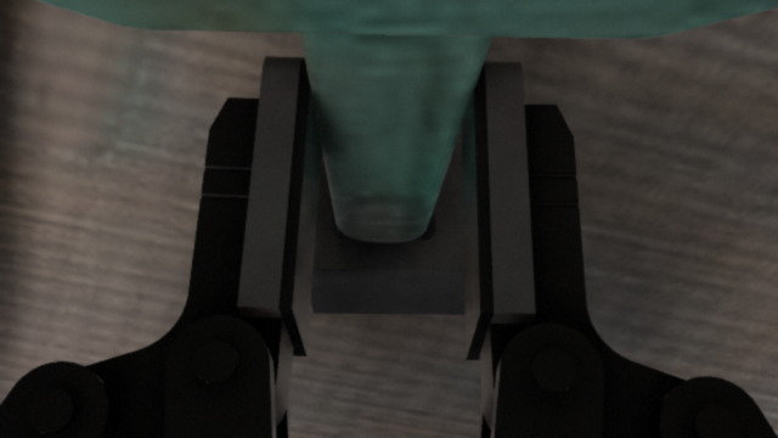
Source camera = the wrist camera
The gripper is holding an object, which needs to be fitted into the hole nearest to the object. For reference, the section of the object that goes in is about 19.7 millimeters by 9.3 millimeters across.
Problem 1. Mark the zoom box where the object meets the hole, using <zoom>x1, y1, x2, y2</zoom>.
<zoom>230, 20, 520, 310</zoom>
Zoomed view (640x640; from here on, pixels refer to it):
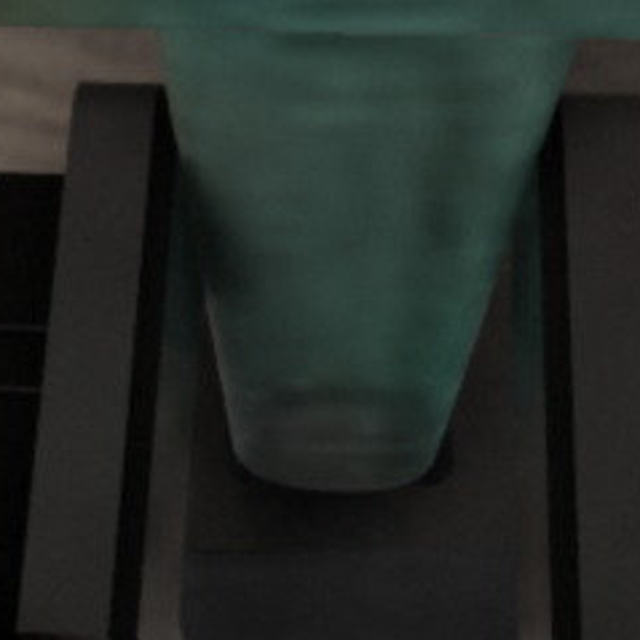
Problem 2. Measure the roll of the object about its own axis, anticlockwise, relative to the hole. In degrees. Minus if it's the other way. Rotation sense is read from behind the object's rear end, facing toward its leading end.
-1
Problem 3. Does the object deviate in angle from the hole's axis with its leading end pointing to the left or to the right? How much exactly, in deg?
left, 1°
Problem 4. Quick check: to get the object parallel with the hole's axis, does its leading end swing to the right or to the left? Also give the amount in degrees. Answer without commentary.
right, 1°
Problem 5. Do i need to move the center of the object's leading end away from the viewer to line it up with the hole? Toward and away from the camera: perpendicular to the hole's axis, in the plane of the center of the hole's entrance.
yes
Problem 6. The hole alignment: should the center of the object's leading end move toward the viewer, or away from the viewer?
away
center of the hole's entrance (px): (339, 431)
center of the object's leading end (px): (336, 448)
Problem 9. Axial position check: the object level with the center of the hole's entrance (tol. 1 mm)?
yes
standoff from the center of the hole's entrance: 0 mm
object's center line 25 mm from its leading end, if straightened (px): (339, 343)
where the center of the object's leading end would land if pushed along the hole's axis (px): (336, 448)
